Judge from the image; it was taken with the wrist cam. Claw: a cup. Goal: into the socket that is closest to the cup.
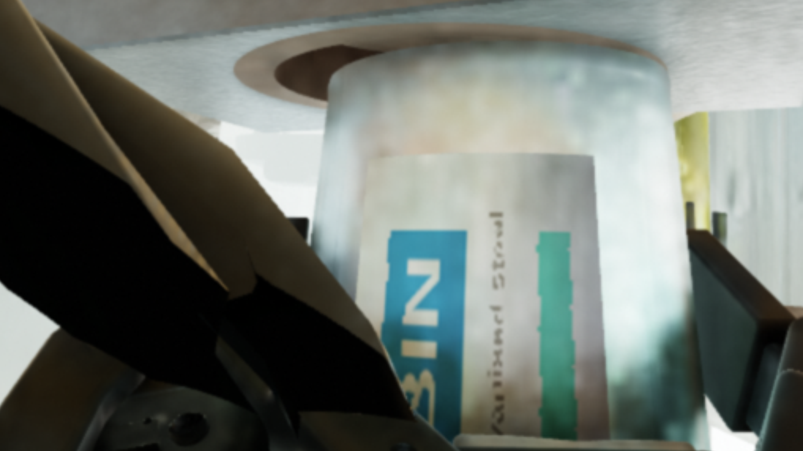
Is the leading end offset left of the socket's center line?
No

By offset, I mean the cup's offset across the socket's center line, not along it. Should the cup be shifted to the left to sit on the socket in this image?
Yes
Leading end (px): (493, 85)
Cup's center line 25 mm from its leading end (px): (492, 212)
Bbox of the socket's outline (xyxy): [273, 36, 621, 112]
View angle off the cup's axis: 77°
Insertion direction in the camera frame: [0.03, -1.00, 0.07]
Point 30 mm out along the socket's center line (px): (441, 233)

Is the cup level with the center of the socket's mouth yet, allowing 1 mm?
Yes
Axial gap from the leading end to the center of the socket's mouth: 1 mm
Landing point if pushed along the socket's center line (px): (493, 81)
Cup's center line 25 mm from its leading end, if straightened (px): (491, 212)
